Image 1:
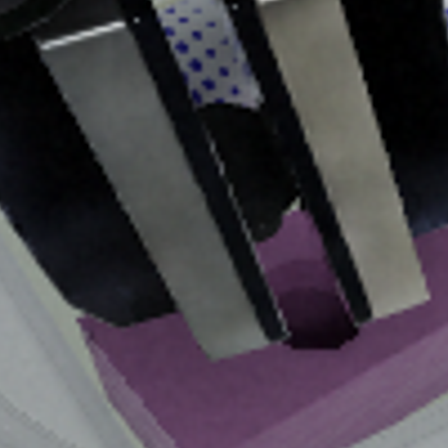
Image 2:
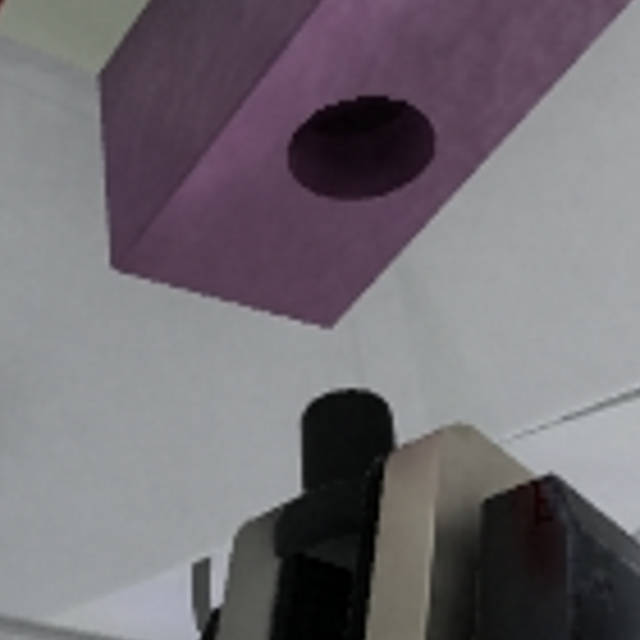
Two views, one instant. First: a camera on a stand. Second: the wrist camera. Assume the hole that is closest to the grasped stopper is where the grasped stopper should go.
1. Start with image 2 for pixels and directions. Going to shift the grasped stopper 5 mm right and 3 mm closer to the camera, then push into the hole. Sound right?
Not yet. Swing the grasped stopper's tail end 4° right and 4° closer to the camera, pivoting on its leading end. Then make that move, and push it straight in.
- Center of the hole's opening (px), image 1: [310, 305]
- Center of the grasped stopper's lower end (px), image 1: [249, 218]
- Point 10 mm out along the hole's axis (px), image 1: [310, 260]
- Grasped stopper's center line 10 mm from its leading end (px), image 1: [231, 162]
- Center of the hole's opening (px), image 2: [361, 150]
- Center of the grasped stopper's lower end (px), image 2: [344, 406]
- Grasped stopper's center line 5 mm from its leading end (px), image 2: [351, 474]
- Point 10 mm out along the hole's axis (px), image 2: [383, 254]
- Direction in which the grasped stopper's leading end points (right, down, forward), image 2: [-0.10, -0.78, 0.61]
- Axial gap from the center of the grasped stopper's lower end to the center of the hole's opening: 20 mm
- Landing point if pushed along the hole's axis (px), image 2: [305, 187]
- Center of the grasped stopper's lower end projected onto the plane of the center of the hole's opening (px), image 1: [258, 314]
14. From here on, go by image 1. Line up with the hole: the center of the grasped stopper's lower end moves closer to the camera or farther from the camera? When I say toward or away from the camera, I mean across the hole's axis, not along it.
Farther
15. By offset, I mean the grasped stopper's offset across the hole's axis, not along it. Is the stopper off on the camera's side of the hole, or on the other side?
the camera's side
